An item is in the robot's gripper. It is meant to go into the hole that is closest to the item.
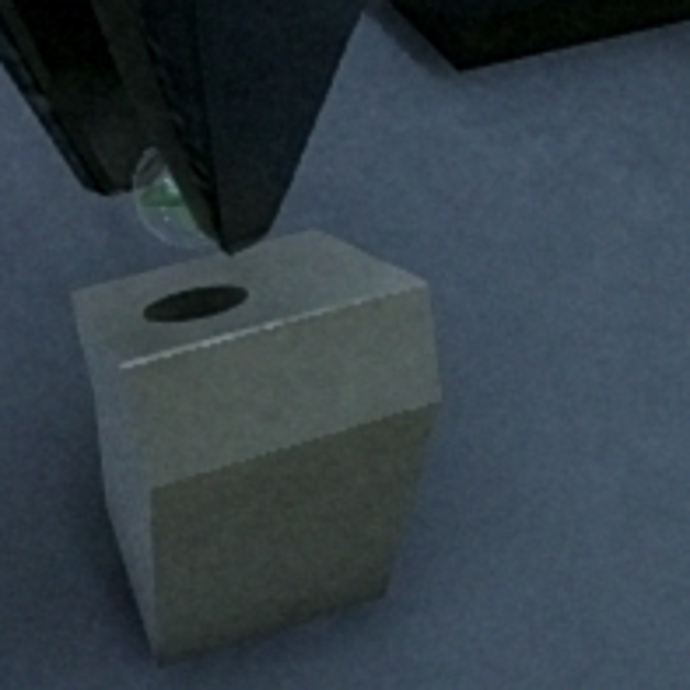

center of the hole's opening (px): (195, 303)
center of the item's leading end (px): (198, 244)
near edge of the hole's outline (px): (198, 319)
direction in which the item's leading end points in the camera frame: [0.16, 0.88, 0.44]
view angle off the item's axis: 75°
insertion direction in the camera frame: [0.17, 0.89, 0.41]
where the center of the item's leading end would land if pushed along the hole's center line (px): (210, 305)

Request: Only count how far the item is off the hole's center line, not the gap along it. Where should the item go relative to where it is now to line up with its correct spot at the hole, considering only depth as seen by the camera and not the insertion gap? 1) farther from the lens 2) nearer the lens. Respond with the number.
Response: 1

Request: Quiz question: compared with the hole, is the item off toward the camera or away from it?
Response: Toward it

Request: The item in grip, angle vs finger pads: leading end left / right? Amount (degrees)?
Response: Can't tell exactly from this view: probably between 2° right and 43° right. A closer look or another angle would help.
